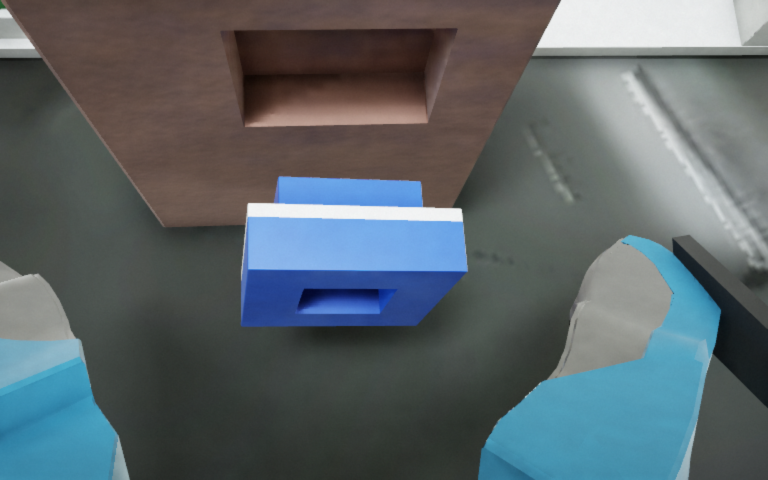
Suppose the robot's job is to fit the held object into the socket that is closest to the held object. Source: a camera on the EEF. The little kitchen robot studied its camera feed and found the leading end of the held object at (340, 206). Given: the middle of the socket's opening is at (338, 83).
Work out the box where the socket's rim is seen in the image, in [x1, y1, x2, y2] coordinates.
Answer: [219, 28, 458, 126]

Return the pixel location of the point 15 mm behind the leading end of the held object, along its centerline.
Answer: (342, 267)

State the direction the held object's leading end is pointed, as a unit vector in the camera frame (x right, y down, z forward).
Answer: [-0.06, -0.94, 0.35]

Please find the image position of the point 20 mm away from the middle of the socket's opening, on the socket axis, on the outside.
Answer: (342, 170)

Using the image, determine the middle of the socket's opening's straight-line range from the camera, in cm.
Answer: 17.3 cm

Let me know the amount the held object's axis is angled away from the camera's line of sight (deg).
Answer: 67

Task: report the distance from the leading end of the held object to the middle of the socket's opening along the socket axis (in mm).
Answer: 22

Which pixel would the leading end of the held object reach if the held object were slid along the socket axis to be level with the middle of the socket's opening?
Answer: (336, 118)

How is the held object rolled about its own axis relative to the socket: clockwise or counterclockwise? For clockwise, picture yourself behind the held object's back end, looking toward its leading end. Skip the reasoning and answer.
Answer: clockwise

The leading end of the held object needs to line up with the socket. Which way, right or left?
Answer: right

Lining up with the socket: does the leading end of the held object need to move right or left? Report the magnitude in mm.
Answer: 1 mm right

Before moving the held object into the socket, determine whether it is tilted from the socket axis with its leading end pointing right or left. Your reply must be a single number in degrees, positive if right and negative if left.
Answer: 0

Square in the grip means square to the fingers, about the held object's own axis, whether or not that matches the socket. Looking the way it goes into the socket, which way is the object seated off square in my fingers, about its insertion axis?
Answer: Clockwise

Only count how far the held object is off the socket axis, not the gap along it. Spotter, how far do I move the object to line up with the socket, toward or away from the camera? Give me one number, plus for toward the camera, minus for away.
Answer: +19 mm

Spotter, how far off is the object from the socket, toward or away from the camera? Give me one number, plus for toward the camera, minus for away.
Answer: -19 mm

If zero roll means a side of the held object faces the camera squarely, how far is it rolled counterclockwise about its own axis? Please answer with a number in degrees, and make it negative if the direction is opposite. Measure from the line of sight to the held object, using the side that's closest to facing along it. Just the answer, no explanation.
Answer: -9

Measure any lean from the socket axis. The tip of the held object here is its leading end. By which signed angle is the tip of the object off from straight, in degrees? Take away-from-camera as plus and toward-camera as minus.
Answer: +5°
